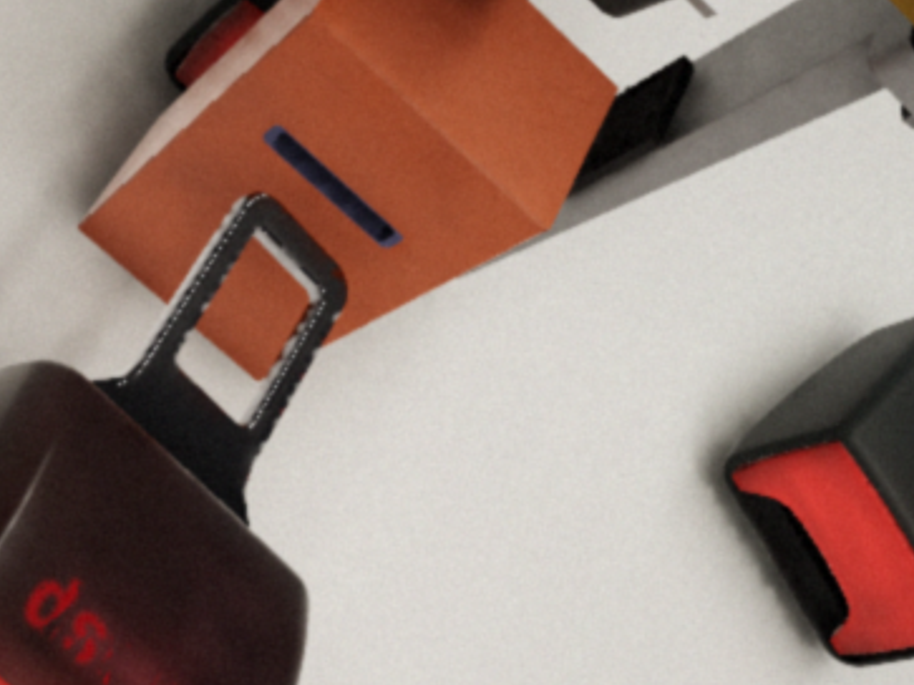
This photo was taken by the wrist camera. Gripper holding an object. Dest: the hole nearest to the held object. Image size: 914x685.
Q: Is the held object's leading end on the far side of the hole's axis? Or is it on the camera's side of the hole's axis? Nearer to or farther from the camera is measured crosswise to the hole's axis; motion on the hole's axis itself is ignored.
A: camera's side
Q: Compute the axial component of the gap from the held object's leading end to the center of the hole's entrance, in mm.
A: 13 mm
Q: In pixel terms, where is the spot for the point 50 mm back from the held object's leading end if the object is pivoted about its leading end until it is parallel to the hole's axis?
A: (117, 532)
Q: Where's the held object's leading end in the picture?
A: (303, 234)
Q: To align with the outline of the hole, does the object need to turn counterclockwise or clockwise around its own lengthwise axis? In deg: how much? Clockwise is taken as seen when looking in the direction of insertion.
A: counterclockwise, 9°
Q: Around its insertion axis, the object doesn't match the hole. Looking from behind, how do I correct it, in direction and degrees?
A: Counter-clockwise by 9°
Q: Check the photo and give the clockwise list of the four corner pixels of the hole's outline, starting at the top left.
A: (267, 143), (284, 130), (397, 232), (379, 243)
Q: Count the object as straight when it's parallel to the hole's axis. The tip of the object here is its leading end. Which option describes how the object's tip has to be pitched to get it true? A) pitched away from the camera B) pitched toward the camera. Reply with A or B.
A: A
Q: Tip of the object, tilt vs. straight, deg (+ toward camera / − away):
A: 3°
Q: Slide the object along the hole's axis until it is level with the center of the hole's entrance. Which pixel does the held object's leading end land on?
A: (341, 172)
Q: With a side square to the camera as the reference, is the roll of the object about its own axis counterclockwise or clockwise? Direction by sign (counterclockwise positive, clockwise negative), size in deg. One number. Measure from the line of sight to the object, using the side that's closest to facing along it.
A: -26
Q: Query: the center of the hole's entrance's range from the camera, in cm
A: 18.8 cm
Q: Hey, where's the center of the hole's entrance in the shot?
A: (332, 188)
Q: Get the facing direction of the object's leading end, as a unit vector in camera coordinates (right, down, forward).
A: [0.49, -0.75, 0.45]
